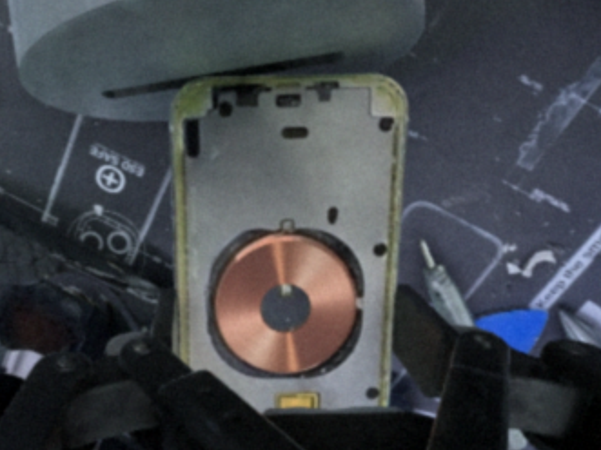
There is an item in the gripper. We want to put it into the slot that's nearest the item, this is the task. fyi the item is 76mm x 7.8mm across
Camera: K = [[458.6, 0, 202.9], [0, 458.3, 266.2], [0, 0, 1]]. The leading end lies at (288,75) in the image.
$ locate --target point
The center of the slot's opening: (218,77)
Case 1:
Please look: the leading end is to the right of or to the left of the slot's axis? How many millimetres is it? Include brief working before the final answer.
Leading end at (288,75), slot at (218,77)
Gap along the axis ≈ 2.7 mm
Pushed straight in, it lands at (288,66)
Its miss has a component of 70.8 px to the right
Scale that way ≈ 3.19 px/mm
Offset = 70.8 / 3.19 = 22.2 mm
Final answer: Right, 22.2 mm
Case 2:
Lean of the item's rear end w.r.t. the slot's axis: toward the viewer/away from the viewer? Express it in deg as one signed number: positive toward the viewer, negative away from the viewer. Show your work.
If it were straight, the item would be seen about 75° from end-on
It's seen about 79° from end-on
Its rear end leans 79 - 75 = 4° away from the viewer, so its leading end points toward the viewer
Final answer: -4
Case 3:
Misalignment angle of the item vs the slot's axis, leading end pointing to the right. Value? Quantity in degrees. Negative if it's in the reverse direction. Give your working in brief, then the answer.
Leading end at (288,75)
50 mm back along its center line: (285,233)
If it were straight, that would be at (302,233)
The difference has a component of 16.1 px to the left
At about 3.08 px/mm, that's 16.1 / 3.08 = 5.2 mm
Its rear end leans asin(5.2 / 50) = 6° that way, so its leading end points to the right
Final answer: 6
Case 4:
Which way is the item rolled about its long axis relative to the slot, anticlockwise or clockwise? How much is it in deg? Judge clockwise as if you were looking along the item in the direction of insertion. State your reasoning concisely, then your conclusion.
Across its leading end, its midline runs from (191,77) to (386,73)
Matched to the slot, that would run from (193,80) to (391,70)
So it's rolled about 9° clockwise
Final answer: Clockwise, 9 degrees
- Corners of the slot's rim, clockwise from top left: (97,92), (346,50), (342,61), (109,99)
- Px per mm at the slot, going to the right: 3.1
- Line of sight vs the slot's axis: 74 degrees
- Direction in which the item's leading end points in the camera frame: [-0.02, -0.98, -0.20]
